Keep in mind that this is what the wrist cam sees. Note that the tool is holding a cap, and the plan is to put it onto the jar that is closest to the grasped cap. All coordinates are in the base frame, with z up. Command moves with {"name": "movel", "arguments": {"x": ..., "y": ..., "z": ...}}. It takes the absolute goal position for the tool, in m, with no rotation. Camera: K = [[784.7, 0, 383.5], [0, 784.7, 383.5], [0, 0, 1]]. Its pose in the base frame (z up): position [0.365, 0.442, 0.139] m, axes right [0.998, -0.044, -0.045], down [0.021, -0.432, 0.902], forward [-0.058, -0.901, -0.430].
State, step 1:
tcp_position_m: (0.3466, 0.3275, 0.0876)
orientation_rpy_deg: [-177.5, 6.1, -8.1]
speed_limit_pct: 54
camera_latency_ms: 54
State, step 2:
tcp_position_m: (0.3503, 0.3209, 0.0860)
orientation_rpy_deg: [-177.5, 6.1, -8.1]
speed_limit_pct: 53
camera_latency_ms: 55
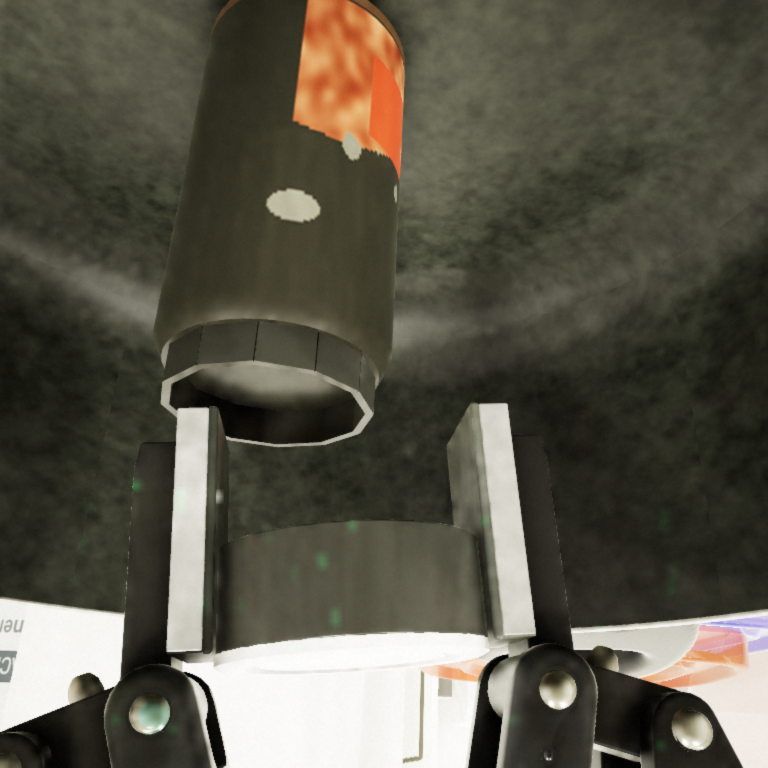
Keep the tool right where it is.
{"name": "movel", "arguments": {"x": 0.3503, "y": 0.3209, "z": 0.0860}}
